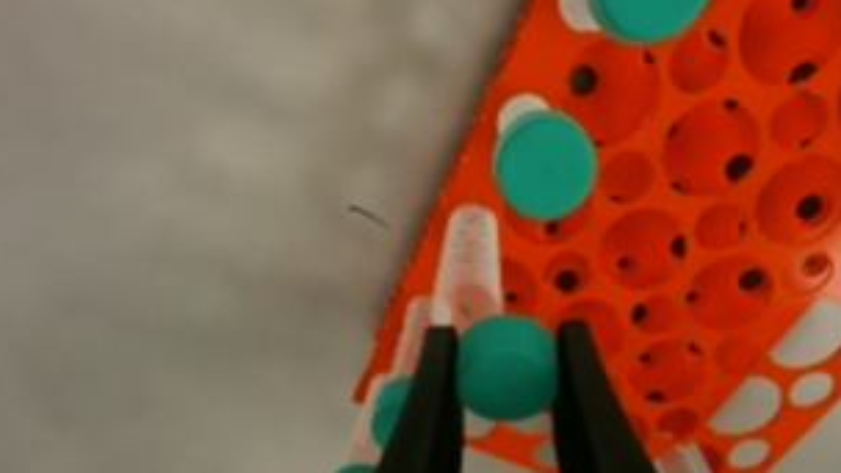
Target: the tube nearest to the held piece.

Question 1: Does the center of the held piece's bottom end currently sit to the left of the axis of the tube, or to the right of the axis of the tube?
Right

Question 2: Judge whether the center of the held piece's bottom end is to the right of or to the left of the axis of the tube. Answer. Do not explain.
Right

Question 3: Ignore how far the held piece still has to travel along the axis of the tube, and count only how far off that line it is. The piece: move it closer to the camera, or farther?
Closer

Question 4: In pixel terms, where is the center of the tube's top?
(466, 314)

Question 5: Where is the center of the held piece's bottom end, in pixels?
(505, 353)

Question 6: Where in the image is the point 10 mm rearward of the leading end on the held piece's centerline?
(507, 387)

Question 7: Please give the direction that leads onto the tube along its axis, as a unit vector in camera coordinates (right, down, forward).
[0.02, -0.48, 0.87]

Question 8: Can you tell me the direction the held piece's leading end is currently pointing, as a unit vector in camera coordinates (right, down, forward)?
[0.02, -0.63, 0.78]

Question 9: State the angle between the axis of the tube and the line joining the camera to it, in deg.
27

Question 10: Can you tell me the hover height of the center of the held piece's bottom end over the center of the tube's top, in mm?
14.3

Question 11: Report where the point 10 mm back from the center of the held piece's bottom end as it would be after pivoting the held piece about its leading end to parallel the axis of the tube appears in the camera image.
(507, 380)

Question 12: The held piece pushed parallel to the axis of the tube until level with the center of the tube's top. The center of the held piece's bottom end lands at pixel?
(503, 321)

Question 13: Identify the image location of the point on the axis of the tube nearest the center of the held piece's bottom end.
(464, 345)

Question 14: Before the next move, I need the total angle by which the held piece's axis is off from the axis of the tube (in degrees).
10
